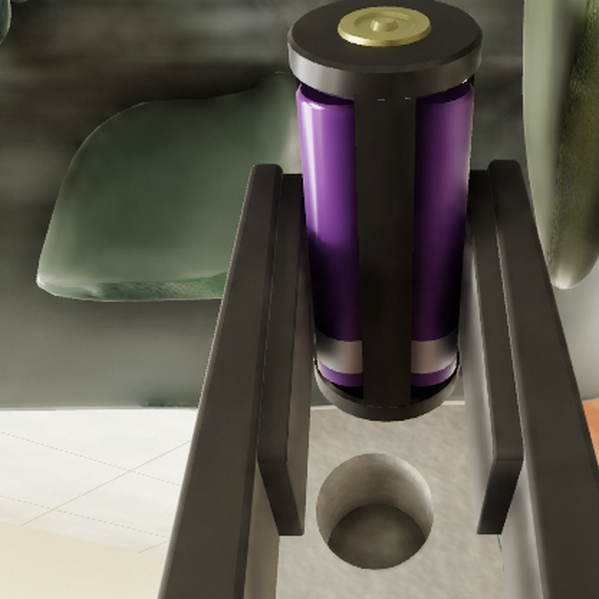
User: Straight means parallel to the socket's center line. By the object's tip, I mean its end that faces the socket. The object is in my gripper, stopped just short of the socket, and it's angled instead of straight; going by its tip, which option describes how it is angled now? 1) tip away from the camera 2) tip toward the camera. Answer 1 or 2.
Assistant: 2
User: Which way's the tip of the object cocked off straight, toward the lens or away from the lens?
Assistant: Toward
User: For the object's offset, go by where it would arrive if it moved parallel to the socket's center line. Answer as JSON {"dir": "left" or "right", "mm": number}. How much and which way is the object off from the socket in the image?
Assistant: {"dir": "right", "mm": 2.9}
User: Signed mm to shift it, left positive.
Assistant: 2.9 mm
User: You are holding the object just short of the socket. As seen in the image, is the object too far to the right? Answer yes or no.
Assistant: Yes
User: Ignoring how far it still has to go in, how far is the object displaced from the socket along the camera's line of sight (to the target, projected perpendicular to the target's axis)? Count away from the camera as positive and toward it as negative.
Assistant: +1.8 mm
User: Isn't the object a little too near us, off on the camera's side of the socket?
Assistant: No
